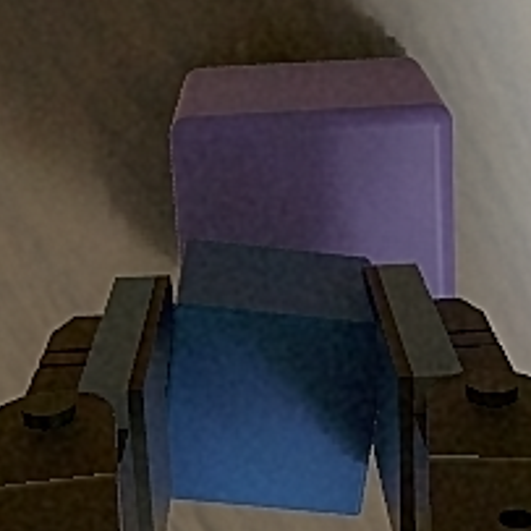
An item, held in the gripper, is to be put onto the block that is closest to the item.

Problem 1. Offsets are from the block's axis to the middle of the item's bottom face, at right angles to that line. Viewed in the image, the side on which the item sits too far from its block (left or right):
Left
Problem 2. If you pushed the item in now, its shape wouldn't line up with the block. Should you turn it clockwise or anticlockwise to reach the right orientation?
Turn it anticlockwise.
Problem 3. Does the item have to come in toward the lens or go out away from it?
in
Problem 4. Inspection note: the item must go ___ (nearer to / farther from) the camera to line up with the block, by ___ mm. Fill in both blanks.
Nearer to, 5.3 mm
